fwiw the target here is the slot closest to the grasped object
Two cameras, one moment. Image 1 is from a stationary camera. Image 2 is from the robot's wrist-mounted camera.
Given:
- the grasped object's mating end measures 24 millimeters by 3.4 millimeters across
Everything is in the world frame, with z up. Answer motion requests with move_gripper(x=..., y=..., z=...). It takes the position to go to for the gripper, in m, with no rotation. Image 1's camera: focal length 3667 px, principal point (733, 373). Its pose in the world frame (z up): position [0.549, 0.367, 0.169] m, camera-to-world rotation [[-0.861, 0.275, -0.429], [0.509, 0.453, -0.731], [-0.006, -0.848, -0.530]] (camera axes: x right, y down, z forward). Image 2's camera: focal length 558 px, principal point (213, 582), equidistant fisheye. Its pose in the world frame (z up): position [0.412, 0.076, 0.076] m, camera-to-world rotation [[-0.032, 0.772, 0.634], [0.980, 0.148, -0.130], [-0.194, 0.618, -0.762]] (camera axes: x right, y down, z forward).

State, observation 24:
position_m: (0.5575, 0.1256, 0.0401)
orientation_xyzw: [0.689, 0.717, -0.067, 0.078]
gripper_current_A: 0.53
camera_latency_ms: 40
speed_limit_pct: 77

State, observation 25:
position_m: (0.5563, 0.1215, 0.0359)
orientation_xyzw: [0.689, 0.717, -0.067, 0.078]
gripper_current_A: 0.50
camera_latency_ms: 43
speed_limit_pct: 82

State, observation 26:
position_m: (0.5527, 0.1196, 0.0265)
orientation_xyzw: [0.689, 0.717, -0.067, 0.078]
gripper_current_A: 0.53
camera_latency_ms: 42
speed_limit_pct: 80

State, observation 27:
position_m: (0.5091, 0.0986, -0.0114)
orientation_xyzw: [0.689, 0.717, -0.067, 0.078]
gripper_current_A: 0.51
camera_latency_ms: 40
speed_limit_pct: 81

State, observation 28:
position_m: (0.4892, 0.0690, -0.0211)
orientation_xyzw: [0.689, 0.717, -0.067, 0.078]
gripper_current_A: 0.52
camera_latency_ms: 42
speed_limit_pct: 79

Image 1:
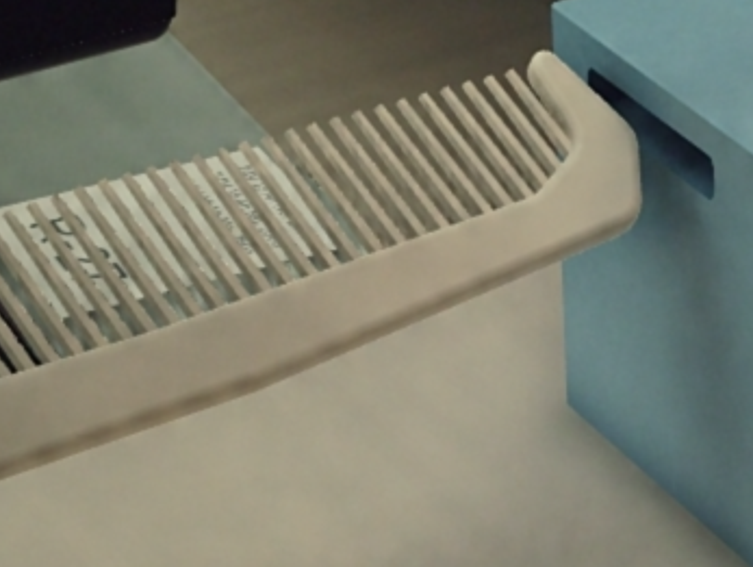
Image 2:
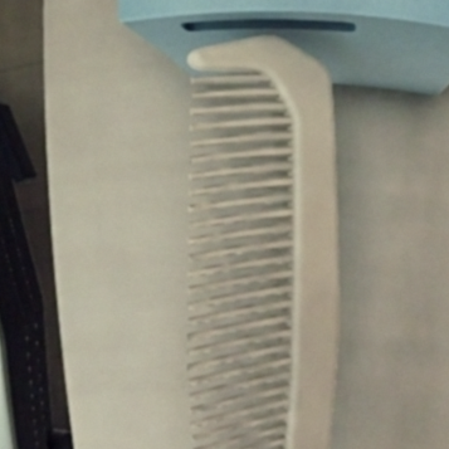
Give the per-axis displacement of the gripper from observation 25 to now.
(-0.0671, -0.0525, -0.0570)
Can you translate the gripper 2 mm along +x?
move_gripper(x=0.4912, y=0.0690, z=-0.0211)
